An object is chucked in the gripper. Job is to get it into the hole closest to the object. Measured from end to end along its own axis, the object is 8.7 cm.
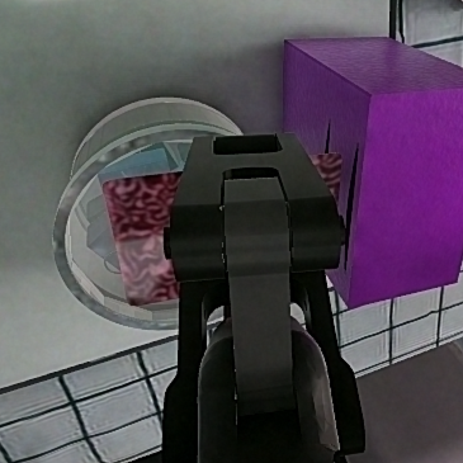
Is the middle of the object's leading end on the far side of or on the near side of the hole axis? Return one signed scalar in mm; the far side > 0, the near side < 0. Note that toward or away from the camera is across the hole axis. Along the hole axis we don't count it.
0.1

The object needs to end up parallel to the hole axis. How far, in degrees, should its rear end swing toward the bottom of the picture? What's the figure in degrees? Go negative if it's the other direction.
0.9

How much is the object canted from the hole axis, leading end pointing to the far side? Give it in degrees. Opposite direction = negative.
-4.1

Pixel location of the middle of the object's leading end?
[338, 213]

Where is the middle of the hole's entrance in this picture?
[349, 211]

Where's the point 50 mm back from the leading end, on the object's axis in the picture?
[216, 231]

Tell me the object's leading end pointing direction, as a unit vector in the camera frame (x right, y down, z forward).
[0.95, -0.13, 0.27]

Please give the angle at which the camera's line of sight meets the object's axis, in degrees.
71.3°

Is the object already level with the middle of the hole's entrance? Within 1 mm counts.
no

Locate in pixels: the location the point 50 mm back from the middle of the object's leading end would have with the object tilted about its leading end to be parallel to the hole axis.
[218, 233]

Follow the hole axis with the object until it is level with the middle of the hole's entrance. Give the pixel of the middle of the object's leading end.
[349, 211]
